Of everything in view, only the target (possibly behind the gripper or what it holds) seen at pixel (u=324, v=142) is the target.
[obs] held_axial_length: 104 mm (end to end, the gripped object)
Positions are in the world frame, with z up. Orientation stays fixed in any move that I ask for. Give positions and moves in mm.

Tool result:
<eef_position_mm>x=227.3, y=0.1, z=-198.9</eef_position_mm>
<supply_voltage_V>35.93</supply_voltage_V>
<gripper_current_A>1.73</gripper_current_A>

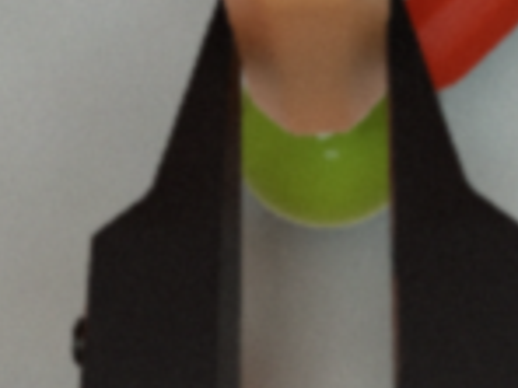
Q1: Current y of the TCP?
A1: 0.1
